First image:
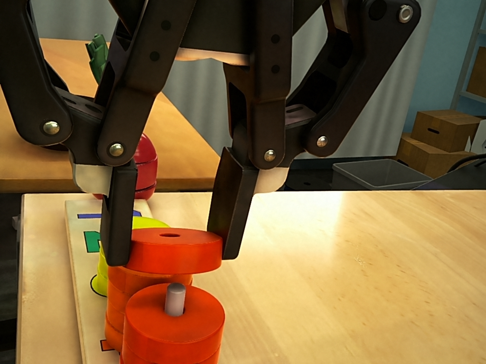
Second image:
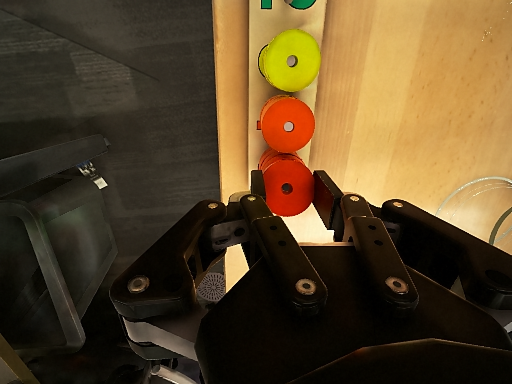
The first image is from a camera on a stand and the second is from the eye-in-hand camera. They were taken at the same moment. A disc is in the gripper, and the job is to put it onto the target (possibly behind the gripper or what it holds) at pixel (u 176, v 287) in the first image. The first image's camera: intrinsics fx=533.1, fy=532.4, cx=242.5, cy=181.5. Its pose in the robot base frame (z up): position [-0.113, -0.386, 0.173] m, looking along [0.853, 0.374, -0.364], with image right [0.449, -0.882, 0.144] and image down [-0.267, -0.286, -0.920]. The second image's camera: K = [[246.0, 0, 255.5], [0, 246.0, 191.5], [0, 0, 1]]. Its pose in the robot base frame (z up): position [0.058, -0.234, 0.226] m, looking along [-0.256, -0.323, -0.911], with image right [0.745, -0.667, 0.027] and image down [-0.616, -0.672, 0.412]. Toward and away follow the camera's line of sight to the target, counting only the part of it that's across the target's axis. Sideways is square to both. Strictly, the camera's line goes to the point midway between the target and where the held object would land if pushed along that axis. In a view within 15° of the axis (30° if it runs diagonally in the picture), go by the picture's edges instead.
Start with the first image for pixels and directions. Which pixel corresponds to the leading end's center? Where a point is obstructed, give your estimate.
(170,263)
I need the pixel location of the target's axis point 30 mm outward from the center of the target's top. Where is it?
(185,212)
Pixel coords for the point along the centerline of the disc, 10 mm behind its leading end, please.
(171,235)
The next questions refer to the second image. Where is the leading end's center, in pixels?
(285,187)
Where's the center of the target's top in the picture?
(286,187)
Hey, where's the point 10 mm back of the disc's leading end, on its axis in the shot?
(287,188)
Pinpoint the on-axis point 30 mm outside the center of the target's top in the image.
(293,206)
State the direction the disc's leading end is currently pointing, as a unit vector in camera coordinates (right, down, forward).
[-0.06, -0.10, 0.99]
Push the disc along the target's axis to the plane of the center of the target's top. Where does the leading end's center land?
(283,182)
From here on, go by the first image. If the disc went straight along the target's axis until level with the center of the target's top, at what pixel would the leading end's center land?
(168,282)
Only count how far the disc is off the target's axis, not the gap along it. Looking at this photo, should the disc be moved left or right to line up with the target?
It should be moved right.
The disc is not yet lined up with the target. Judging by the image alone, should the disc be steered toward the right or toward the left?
Toward the right
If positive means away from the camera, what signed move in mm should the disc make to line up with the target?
-2 mm
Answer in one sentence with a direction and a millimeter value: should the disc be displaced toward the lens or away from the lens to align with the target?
It should be displaced 2 mm toward the lens.
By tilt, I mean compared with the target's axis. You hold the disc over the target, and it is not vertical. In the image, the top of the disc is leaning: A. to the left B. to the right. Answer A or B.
A
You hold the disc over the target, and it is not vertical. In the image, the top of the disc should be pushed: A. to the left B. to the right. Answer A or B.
B
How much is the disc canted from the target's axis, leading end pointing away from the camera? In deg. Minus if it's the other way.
-19
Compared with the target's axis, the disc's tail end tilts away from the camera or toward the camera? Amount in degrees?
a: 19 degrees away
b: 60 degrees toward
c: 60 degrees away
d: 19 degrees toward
a
